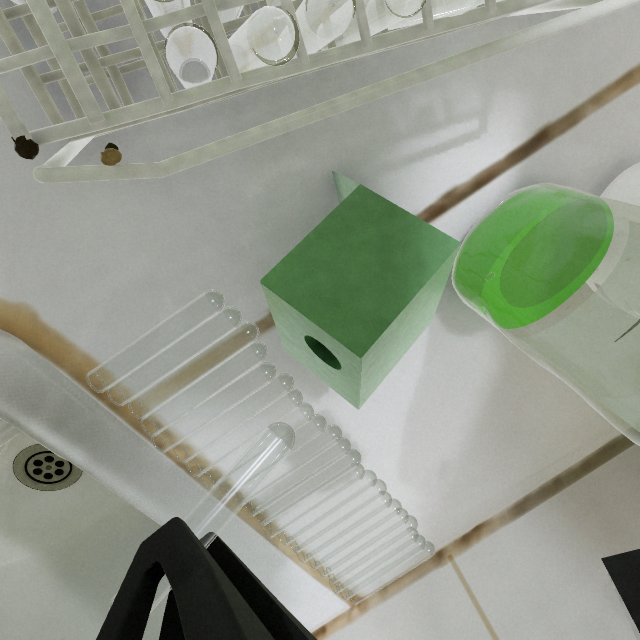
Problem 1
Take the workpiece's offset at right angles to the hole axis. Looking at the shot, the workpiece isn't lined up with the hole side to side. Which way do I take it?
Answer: Left

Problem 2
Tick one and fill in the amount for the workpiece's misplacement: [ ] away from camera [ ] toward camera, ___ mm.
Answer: Away from camera, 5.7 mm
